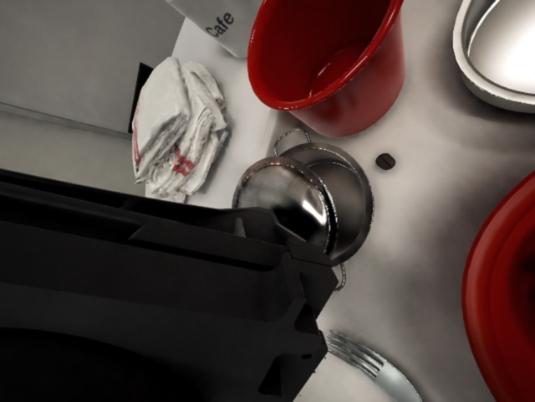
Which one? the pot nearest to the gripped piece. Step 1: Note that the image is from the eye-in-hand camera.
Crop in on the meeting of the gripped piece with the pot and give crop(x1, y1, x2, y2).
crop(160, 90, 450, 380)
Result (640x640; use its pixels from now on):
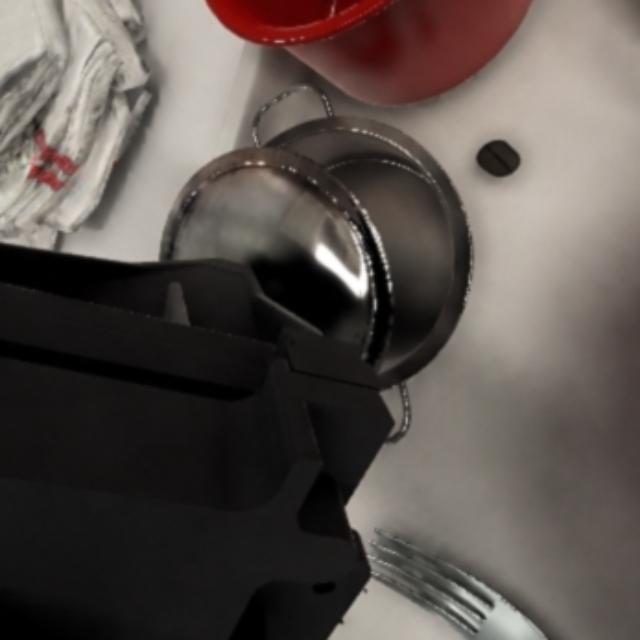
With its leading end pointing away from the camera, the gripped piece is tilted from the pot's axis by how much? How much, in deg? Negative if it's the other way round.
+1
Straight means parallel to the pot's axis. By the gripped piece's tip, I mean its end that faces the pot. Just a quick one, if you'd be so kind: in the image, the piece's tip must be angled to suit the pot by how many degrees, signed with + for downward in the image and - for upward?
+7°
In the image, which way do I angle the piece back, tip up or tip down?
Tip down
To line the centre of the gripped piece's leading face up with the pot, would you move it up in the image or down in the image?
up
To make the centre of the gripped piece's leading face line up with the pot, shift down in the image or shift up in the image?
up
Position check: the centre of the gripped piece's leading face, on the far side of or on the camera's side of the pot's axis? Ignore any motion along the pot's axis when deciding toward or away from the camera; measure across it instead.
far side
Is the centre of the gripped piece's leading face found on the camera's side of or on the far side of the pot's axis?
far side
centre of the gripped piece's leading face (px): [255, 287]
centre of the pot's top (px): [315, 256]
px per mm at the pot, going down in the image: 2.8
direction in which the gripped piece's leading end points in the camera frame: [0.60, -0.10, 0.79]
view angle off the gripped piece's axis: 37°
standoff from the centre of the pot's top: 15 mm
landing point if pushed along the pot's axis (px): [278, 284]
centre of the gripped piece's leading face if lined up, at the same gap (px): [293, 256]
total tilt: 7°
